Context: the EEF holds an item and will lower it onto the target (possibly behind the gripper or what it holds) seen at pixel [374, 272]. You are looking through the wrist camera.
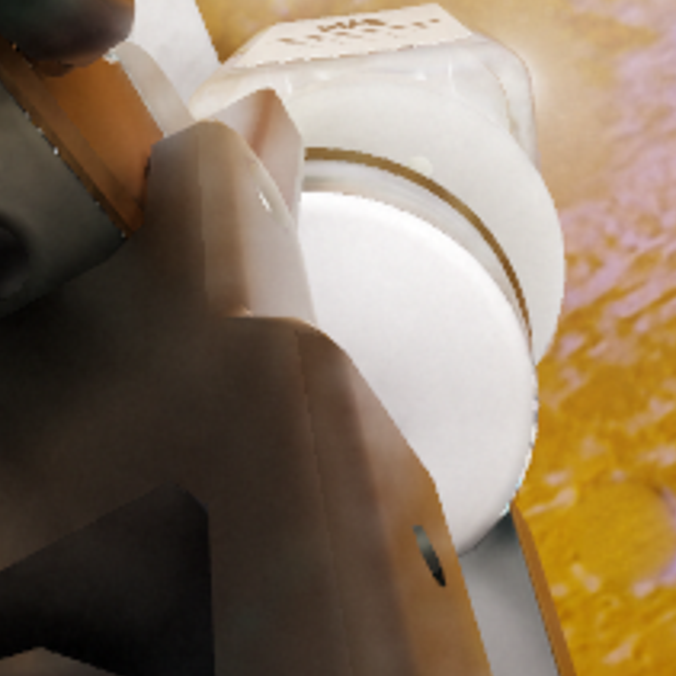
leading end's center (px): [319, 350]
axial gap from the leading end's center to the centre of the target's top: 2.4 mm
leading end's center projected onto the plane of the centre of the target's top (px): [320, 341]
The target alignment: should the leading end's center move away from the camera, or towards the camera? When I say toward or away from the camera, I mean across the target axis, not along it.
towards
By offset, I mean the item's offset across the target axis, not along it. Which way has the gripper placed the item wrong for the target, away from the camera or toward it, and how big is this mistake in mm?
Away from the camera, 7.7 mm.
